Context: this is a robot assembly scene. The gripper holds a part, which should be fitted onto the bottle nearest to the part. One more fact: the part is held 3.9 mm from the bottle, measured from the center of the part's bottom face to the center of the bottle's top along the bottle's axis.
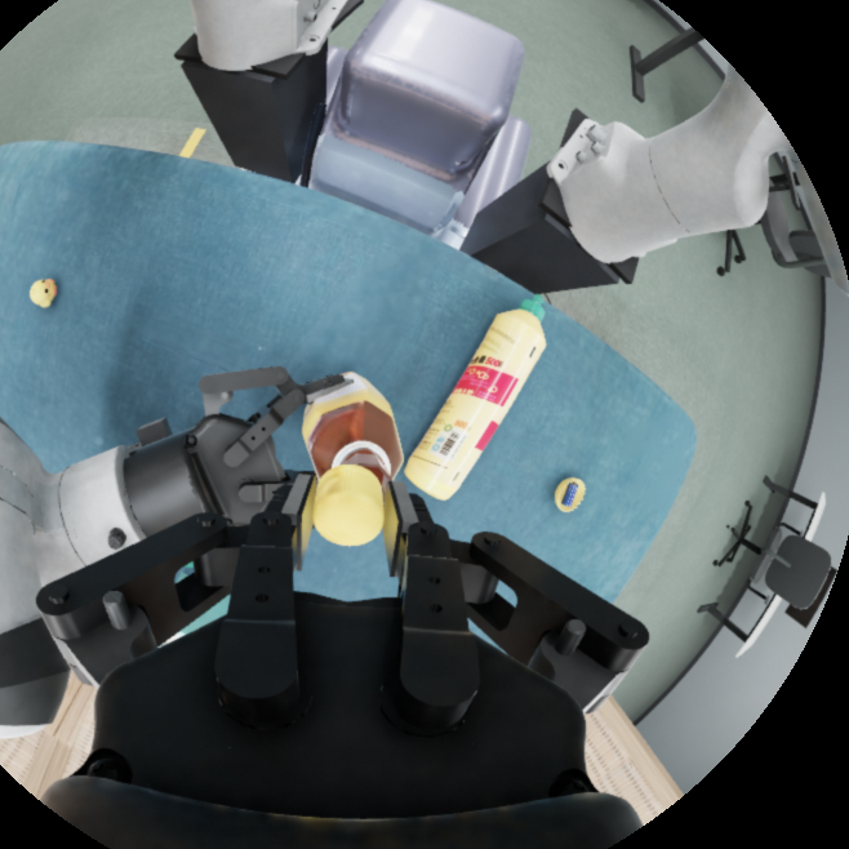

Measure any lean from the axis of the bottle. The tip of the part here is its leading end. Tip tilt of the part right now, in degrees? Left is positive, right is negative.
-7°

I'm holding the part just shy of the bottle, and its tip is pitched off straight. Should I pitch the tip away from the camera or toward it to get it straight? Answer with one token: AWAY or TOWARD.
AWAY

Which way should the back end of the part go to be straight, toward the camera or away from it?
Toward the camera, by 10°.
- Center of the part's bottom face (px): [350, 492]
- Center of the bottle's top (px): [366, 487]
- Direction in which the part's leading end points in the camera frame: [0.00, -0.38, 0.92]
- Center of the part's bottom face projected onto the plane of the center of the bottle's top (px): [349, 488]
